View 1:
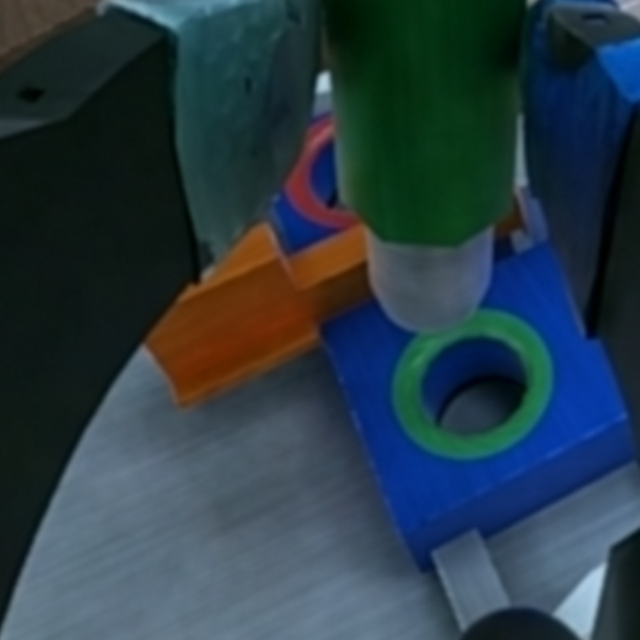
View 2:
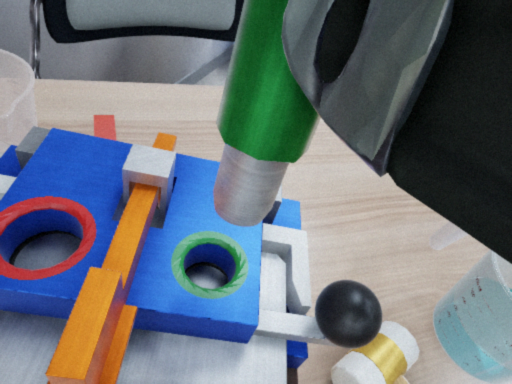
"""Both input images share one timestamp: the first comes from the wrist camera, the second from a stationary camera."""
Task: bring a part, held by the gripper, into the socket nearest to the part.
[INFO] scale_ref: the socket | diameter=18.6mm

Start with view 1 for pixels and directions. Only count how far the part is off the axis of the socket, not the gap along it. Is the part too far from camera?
No
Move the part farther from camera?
Yes
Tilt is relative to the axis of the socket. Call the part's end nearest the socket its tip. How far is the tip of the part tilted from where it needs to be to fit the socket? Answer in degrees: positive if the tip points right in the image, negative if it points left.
-12°
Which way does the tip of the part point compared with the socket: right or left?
Left
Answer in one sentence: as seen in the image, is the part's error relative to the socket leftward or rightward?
Its error is leftward.
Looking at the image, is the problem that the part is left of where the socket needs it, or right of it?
It's left of it.
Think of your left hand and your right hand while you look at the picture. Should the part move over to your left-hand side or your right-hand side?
It should move over to the right-hand side.
